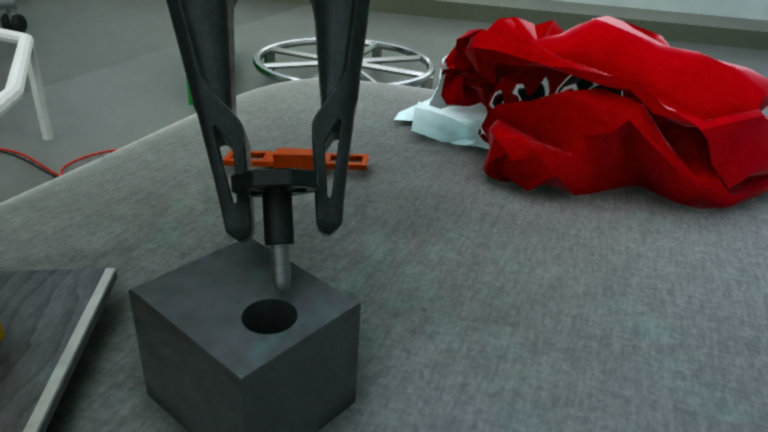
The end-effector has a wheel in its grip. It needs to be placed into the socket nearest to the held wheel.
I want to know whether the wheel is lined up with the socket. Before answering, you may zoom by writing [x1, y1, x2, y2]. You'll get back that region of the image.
[150, 182, 400, 432]
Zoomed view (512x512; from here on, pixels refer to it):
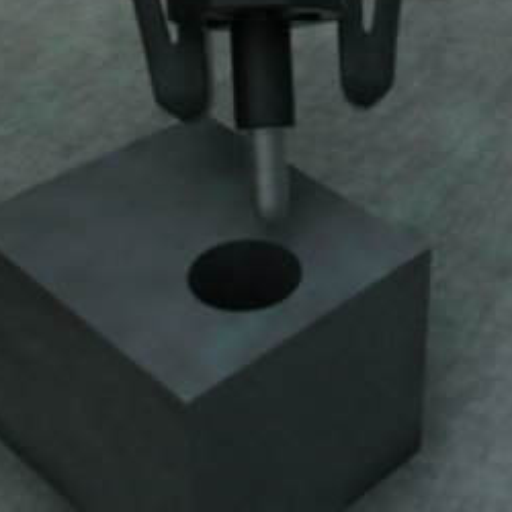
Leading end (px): (270, 223)
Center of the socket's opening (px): (245, 274)
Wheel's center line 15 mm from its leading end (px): (263, 94)
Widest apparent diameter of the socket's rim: 115 px
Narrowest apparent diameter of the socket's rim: 72 px
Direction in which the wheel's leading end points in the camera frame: [0.07, 0.99, -0.08]
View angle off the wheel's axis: 88.2°
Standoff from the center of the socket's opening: 0.0033 m
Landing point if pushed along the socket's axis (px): (271, 245)
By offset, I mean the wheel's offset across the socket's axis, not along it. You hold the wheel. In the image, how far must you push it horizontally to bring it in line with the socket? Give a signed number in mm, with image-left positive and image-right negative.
+3.0 mm
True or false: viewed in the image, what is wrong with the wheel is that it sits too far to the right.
True
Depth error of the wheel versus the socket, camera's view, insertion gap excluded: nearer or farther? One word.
farther
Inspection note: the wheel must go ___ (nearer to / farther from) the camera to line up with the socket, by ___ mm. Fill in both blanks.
Nearer to, 4.9 mm
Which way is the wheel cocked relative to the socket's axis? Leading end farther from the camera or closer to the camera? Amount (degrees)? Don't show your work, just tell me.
34.9° closer
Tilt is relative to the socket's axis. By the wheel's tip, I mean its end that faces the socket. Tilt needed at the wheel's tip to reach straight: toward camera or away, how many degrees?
Away, 34.9°
